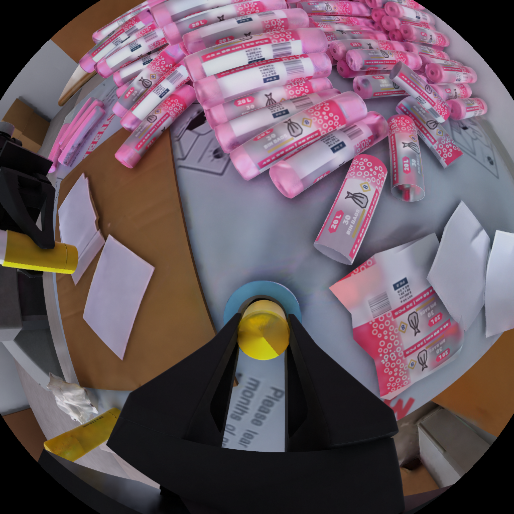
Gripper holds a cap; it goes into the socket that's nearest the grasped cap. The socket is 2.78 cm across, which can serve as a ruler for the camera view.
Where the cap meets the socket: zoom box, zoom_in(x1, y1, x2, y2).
zoom_in(200, 260, 310, 370)
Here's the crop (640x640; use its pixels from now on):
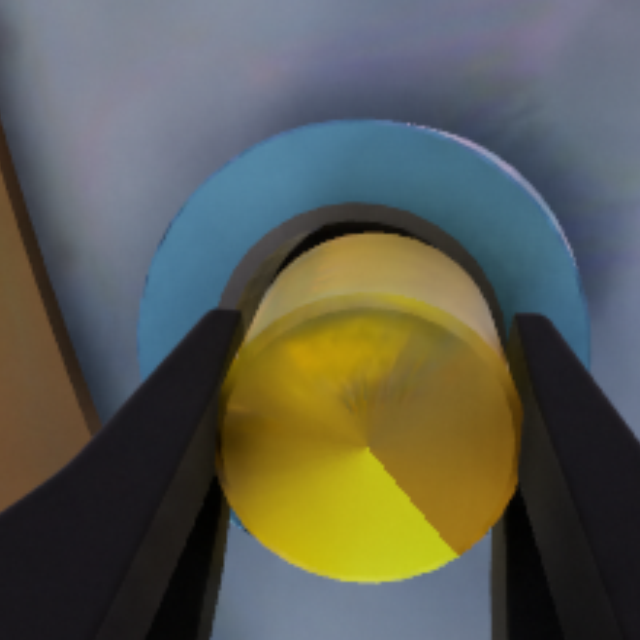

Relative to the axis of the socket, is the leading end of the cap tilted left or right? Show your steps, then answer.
Leading end at (373,353)
20 mm back along its center line: (370,413)
If it were straight, that would be at (343,390)
The difference has a component of 26.6 px right
At about 11.25 px/mm, that's 26.6 / 11.25 = 2.4 mm
Its back end leans asin(2.4 / 20) = 7° that way, so its leading end points left
=> Left

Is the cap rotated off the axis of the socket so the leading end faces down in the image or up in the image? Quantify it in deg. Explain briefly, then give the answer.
Leading end at (373,353)
20 mm back along its center line: (370,413)
If it were straight, that would be at (343,390)
The difference has a component of 22.6 px down in the image
At about 10.95 px/mm, that's 22.6 / 10.95 = 2.1 mm
Its back end leans asin(2.1 / 20) = 6° that way, so its leading end points up in the image
=> Up, 6 degrees

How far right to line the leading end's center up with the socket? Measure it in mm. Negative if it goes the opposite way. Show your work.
Leading end at (373,353), socket at (357,350)
Gap along the axis ≈ 2.2 mm
Pushed straight in, it lands at (376,349)
Its miss has a component of 19.0 px right
Scale that way ≈ 9.34 px/mm
Offset = 19.0 / 9.34 = 2.0 mm
=> -2.0
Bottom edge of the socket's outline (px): (357,476)
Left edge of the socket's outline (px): (229,346)
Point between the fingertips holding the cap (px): (372,362)
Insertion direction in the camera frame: [0.17, 0.14, 0.98]
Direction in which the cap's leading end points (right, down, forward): [0.05, 0.04, 1.00]
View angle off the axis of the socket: 13 degrees
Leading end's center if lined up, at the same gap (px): (354,354)
